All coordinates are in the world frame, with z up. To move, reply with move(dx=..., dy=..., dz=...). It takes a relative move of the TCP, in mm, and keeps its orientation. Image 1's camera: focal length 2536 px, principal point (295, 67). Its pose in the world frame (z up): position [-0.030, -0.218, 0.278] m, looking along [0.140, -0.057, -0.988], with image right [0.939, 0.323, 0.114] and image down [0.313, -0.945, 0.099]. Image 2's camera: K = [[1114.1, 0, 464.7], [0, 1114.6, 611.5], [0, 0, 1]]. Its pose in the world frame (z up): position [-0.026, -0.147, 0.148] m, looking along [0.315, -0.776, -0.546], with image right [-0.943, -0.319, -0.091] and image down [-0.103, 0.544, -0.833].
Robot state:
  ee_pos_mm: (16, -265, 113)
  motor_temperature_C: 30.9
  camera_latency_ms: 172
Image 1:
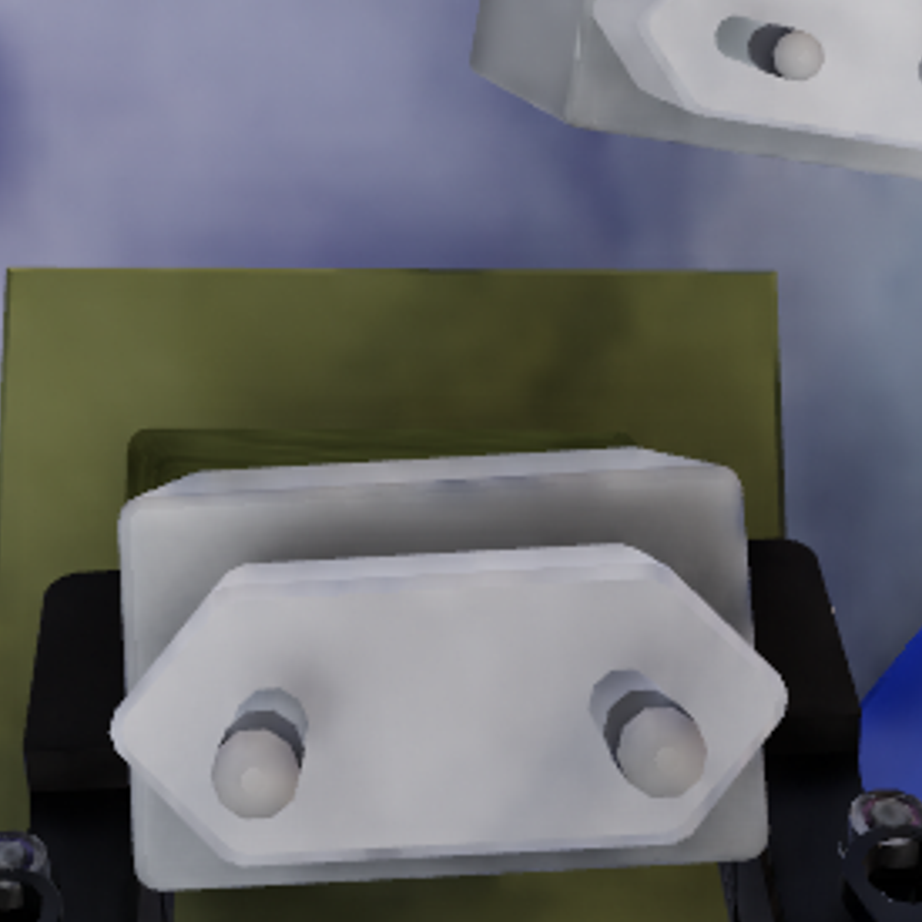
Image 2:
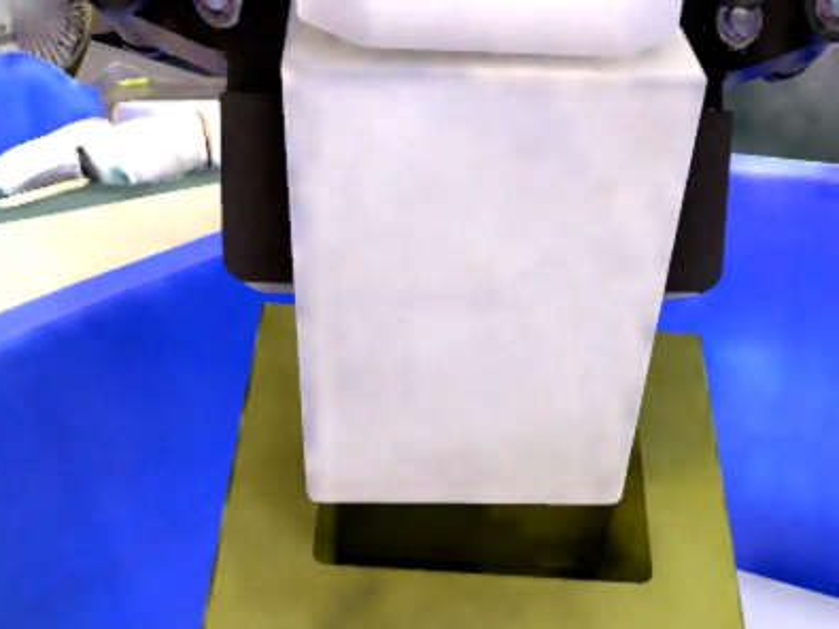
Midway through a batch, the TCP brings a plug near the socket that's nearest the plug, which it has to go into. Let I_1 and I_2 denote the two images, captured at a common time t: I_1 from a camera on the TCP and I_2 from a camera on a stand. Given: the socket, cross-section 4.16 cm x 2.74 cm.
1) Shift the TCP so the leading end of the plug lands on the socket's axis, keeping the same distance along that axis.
move(dx=-4, dy=0, dz=-1)
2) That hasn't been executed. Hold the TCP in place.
move(dx=0, dy=0, dz=0)
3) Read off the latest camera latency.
172 ms
